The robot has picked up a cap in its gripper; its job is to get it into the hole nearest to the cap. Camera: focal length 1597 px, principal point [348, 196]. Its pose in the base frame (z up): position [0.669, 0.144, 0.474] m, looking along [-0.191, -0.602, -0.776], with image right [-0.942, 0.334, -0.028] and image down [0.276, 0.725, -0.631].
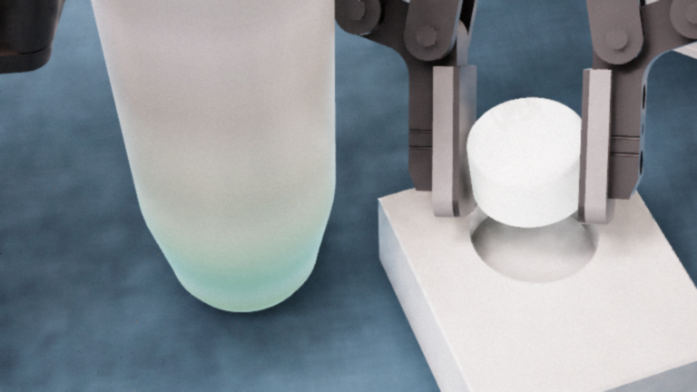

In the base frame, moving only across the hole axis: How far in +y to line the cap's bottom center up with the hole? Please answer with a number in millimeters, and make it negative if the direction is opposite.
+6.0

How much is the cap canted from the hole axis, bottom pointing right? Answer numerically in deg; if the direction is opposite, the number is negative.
+9

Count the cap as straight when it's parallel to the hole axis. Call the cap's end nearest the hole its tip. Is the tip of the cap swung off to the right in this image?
Yes.

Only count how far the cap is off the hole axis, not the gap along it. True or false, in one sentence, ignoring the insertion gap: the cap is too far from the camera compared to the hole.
True, it is too far from the camera.

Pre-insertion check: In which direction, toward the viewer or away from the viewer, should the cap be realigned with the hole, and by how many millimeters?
Toward the viewer, 5.9 mm

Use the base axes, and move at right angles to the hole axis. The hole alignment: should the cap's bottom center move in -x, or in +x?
+x

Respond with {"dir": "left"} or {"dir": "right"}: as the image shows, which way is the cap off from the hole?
{"dir": "left"}

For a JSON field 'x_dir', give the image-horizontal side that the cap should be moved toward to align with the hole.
right

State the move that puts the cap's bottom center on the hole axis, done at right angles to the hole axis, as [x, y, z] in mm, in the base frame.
[1.2, 6.0, 0.0]

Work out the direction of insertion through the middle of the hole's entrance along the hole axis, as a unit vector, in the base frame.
[0.00, 0.00, -1.00]
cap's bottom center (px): [532, 182]
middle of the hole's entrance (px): [534, 230]
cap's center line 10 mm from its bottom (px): [528, 155]
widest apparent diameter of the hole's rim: 130 px
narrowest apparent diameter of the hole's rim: 101 px
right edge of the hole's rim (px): [599, 237]
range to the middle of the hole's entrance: 41.6 cm
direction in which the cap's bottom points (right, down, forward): [0.17, 0.67, 0.73]
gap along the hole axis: 12.2 mm
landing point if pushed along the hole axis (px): [529, 212]
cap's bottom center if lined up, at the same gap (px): [537, 201]
